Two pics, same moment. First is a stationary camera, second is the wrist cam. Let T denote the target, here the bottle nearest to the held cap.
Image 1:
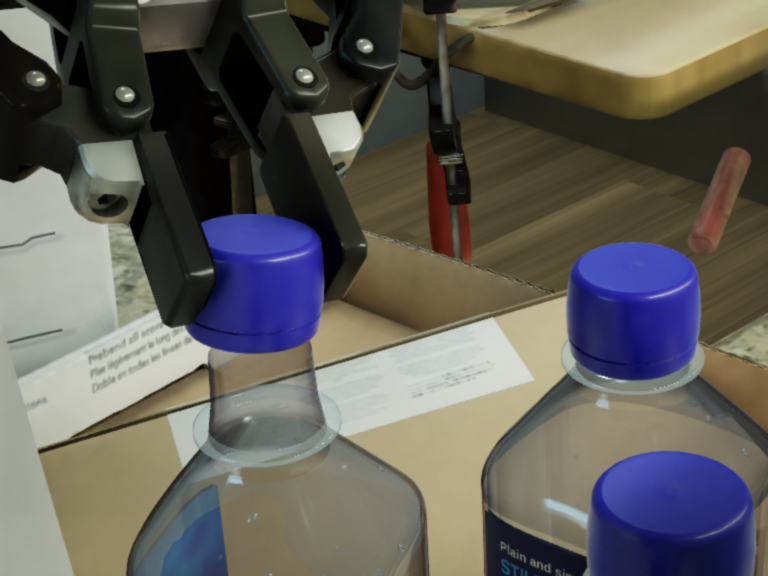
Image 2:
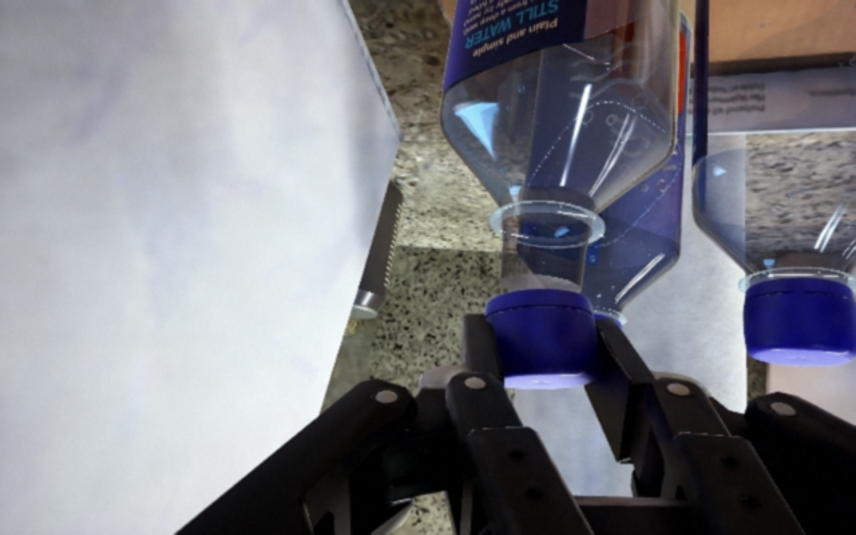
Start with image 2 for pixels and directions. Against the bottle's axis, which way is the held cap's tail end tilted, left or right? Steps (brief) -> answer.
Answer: Leading end at x=537, y=303
20 mm back along its center line: x=540, y=375
If it were straight, that would be at x=530, y=375
The difference has a component of 10.6 px right
At about 3.8 px/mm, that's 10.6 / 3.8 = 2.8 mm
Its tail end leans asin(2.8 / 20) = 8° that way, so its leading end points left
So: Right
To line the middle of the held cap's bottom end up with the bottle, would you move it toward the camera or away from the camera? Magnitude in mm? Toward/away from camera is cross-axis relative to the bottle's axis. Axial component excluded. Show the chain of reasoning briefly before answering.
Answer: Image 2: leading end at x=537, y=303, bottle at x=540, y=287
Image 1: leading end at x=252, y=327, bottle at x=259, y=351
Let g be the gap along the axis, d the offset away from image 2's camera, and s the offset to the right in image 2
s ≈ -0.4 mm
In image 2 it looks 4.7 mm out along the axis: 0.96 g + 0.28 d = 4.7
In image 1 it looks 5.2 mm out along the axis: 0.87 g - 0.42 d + 0.25 s = 5.2
Solving: g = 5.3 mm, d = -1.5 mm
So: Away, 1.5 mm
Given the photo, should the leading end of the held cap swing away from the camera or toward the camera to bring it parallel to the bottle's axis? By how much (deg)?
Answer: Toward, 1°
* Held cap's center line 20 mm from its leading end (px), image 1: x=253, y=241
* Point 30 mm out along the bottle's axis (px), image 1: x=247, y=227
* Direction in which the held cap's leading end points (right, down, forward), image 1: [-0.04, 0.93, 0.37]
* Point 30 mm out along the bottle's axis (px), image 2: x=529, y=393
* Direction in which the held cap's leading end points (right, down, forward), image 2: [0.01, -0.94, 0.33]
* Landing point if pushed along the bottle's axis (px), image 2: x=538, y=285
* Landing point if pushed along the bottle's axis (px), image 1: x=254, y=349
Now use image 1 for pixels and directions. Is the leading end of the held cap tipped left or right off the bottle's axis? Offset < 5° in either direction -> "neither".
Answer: Left
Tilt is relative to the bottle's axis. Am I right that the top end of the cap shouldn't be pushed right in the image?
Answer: Yes
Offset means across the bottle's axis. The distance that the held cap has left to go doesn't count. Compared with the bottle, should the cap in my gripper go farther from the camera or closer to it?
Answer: It should go closer to the camera.
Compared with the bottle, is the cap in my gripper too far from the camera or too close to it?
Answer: It's too far from the camera.
